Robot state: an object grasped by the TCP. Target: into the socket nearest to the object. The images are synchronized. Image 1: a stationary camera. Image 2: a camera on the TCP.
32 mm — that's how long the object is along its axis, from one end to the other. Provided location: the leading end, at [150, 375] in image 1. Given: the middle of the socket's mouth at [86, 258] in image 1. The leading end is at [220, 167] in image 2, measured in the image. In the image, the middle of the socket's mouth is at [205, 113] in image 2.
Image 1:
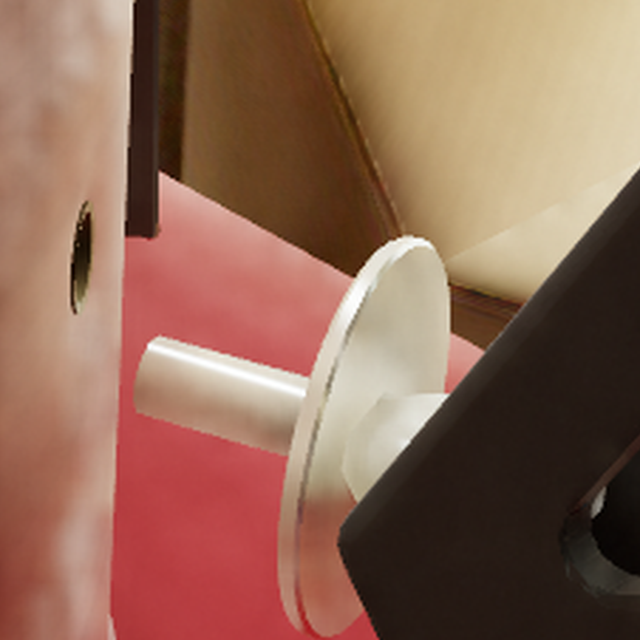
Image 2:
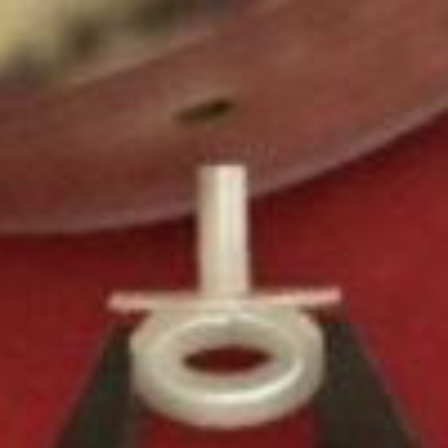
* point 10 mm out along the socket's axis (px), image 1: [230, 272]
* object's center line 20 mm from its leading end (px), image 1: [425, 453]
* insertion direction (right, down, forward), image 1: [-0.98, -0.08, 0.20]
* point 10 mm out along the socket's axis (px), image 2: [232, 196]
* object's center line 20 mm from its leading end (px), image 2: [226, 332]
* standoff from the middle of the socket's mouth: 5 mm
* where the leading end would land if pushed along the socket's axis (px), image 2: [208, 128]
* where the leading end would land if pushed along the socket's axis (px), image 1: [78, 367]

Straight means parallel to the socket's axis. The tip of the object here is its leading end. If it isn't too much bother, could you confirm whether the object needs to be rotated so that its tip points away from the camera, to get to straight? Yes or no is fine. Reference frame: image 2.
Yes

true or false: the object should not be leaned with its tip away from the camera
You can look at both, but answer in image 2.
false

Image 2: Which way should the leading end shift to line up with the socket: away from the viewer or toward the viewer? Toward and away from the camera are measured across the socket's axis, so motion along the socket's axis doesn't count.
toward

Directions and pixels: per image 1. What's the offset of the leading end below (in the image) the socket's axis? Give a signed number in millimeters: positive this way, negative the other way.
8

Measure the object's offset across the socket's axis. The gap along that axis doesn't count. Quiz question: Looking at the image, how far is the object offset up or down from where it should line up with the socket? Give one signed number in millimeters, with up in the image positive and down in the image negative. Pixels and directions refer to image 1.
-8 mm

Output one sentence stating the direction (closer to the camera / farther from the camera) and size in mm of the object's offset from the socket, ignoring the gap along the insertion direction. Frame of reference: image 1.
The object is 2 mm farther from the camera.

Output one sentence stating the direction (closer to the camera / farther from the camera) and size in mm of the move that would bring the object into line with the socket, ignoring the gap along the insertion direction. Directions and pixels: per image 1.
Move it 2 mm closer to the camera.
